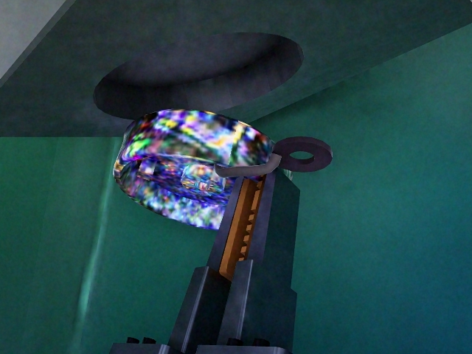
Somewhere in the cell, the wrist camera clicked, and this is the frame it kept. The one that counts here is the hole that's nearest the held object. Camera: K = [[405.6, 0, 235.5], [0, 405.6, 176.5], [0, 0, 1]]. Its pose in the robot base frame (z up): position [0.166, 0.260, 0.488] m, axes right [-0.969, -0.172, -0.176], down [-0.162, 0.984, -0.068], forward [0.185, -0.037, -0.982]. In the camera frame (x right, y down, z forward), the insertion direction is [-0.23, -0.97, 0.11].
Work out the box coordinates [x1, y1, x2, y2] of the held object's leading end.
[128, 106, 291, 195]
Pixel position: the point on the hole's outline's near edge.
(192, 38)
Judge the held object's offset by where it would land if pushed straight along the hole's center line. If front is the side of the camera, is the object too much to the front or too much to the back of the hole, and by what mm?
Too much to the back, 33.3 mm.
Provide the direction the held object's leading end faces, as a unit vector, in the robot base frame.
[0.04, -0.91, -0.42]
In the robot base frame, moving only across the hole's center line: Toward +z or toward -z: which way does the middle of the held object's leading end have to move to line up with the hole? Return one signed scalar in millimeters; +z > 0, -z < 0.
31.9
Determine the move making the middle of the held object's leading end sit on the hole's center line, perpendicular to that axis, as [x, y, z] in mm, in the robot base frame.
[-9.3, -4.0, 31.9]
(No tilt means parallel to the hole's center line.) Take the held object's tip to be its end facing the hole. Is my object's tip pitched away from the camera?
Yes.
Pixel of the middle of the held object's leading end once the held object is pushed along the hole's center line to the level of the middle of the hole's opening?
(198, 112)
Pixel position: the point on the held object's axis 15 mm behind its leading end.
(201, 188)
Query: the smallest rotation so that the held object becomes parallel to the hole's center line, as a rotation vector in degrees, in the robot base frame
[-23, -10, 20]
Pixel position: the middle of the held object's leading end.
(209, 158)
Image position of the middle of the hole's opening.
(201, 85)
